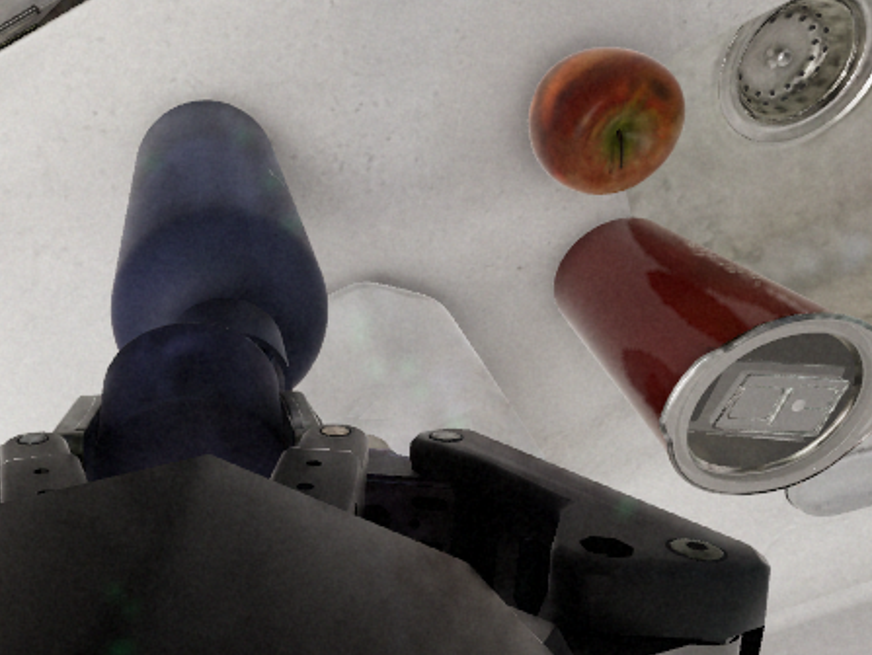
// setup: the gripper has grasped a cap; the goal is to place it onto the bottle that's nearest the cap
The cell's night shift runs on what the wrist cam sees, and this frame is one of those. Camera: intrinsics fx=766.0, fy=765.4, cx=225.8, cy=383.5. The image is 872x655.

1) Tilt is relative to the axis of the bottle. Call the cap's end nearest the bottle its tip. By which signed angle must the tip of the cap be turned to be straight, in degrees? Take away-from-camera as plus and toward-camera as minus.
+8°
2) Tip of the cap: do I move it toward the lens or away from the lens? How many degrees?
Away from the lens, 8°
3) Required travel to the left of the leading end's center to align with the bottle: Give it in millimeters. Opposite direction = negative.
-9.3
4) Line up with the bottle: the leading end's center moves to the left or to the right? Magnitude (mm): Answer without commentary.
right, 9.3 mm
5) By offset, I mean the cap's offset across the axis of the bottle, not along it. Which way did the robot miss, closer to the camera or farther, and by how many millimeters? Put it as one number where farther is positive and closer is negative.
-15.3 mm
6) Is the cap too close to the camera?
Yes.
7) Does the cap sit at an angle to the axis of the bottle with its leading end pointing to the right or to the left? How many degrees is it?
right, 1°
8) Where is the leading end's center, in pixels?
[191, 392]
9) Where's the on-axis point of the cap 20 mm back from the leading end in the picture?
[191, 449]
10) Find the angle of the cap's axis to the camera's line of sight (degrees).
40°
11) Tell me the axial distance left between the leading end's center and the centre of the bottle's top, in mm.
24.7 mm
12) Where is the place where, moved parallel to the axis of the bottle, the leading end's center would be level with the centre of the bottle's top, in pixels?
[190, 343]
